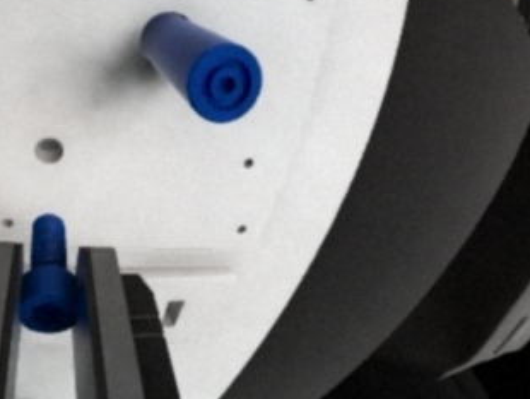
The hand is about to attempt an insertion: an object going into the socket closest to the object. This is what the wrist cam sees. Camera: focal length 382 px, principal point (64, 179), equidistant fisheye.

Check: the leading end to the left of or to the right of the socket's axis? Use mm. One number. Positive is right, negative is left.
0
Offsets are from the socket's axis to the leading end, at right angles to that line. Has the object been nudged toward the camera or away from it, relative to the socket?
Away from it
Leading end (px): (48, 227)
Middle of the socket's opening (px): (48, 151)
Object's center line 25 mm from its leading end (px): (48, 303)
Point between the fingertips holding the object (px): (49, 300)
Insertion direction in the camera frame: [-0.03, -0.52, 0.85]
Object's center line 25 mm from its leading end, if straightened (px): (48, 304)
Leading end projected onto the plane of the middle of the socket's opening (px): (49, 165)
